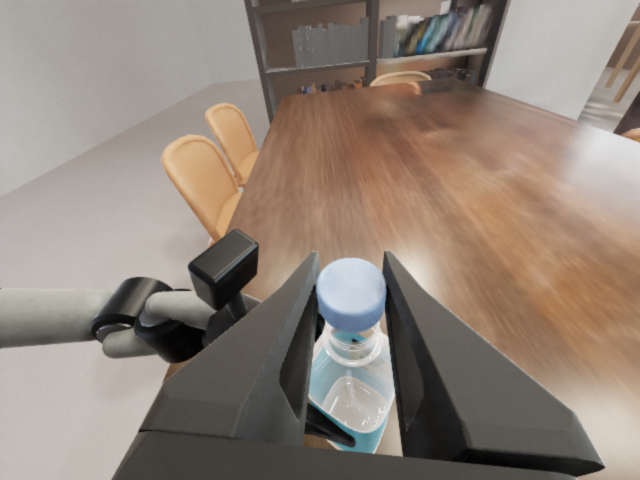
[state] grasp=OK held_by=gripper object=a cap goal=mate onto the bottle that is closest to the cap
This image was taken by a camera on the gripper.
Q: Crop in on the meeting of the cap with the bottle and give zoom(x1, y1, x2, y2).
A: zoom(290, 240, 420, 370)
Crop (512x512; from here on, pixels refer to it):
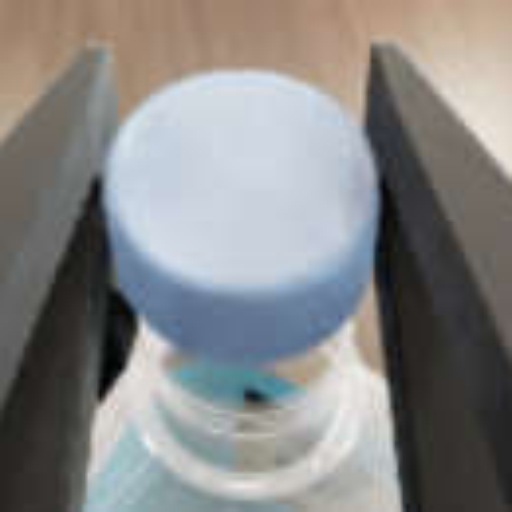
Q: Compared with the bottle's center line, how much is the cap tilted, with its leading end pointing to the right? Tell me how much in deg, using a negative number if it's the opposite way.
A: 0
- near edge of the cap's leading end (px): (242, 368)
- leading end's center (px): (240, 244)
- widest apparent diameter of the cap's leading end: 257 px
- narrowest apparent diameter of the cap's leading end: 226 px
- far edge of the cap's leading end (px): (239, 141)
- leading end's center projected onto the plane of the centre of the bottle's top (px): (241, 293)
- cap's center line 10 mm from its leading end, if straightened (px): (240, 192)
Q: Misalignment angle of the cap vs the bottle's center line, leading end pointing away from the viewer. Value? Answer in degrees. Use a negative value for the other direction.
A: 5
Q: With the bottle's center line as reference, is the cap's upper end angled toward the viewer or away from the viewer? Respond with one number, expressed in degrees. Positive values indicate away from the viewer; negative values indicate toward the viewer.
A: -5
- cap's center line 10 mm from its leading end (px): (239, 198)
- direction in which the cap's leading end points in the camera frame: [0.10, 0.70, 0.71]
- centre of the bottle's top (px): (243, 310)
